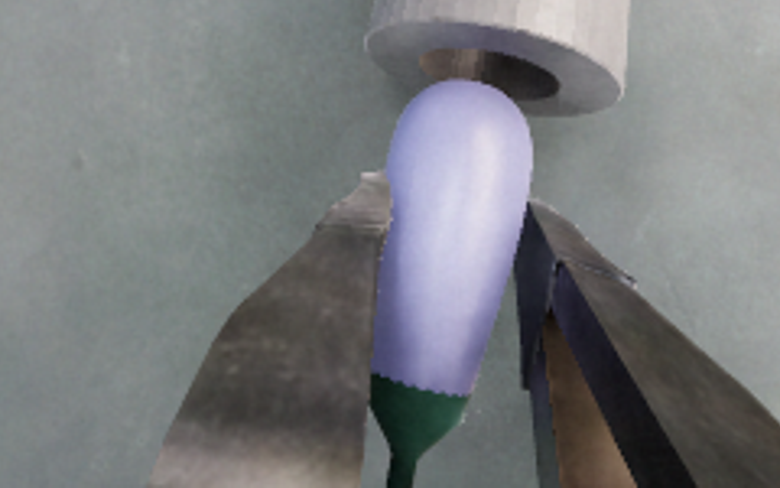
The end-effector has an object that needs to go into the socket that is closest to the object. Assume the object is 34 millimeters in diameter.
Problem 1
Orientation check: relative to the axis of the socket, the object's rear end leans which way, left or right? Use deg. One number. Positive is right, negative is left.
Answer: 0
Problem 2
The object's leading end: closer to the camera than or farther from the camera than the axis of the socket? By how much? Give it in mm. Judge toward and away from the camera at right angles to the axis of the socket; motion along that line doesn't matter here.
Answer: Unclear from this view: probably between 7.0 mm closer and 5.0 mm farther. A closer look or another angle would help.
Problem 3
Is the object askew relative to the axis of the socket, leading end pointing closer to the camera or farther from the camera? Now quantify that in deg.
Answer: farther, 1°
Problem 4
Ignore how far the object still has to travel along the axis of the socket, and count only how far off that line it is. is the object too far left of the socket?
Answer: yes
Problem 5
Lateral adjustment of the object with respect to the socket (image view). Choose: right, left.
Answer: Right
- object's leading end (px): (473,84)
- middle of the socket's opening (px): (488,76)
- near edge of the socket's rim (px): (493,51)
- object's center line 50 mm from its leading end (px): (432,309)
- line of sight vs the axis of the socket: 72°
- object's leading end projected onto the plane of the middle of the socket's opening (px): (474,76)
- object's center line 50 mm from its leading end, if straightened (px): (431,309)
